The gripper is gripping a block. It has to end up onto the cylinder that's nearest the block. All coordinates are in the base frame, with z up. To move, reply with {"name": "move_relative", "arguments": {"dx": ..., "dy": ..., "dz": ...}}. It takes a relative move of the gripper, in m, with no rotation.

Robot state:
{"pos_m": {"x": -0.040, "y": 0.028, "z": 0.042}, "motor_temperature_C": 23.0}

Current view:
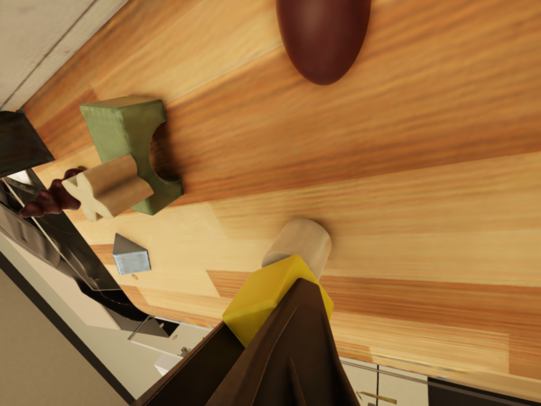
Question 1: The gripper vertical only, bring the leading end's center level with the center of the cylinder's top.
{"name": "move_relative", "arguments": {"dx": 0.000, "dy": 0.000, "dz": -0.004}}
